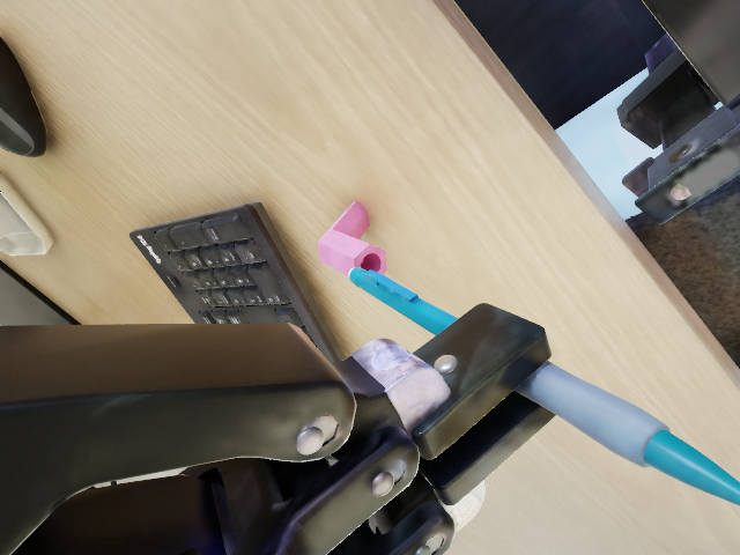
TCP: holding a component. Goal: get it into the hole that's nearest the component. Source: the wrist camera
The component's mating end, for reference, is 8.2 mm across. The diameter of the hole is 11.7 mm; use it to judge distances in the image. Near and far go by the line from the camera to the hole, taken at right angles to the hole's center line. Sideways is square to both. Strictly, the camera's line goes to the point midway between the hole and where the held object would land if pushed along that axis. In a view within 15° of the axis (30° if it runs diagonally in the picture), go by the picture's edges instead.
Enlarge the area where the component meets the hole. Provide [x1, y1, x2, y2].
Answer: [290, 210, 410, 330]
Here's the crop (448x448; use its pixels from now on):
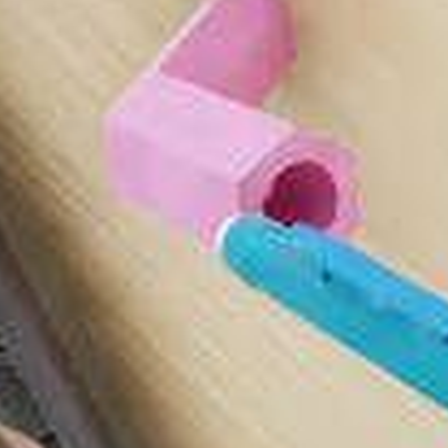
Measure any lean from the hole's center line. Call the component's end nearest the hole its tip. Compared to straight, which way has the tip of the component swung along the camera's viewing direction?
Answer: Away from the camera
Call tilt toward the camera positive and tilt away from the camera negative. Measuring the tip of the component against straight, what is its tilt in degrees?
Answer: -8°
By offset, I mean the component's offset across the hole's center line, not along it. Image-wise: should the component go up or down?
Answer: Up
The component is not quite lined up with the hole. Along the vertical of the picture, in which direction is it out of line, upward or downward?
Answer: Downward
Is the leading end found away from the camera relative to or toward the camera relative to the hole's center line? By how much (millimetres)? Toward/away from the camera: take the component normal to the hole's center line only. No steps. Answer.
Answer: 7.3 mm toward
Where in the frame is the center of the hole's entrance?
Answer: [300, 205]
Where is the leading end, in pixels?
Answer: [238, 239]
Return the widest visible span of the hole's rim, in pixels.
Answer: 92
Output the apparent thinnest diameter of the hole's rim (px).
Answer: 73
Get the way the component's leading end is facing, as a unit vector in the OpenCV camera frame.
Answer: [-0.43, -0.23, 0.87]
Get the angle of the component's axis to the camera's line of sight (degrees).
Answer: 27
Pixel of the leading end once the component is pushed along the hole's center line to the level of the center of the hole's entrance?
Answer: [233, 236]
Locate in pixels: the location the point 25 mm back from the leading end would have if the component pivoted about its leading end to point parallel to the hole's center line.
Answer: [352, 300]
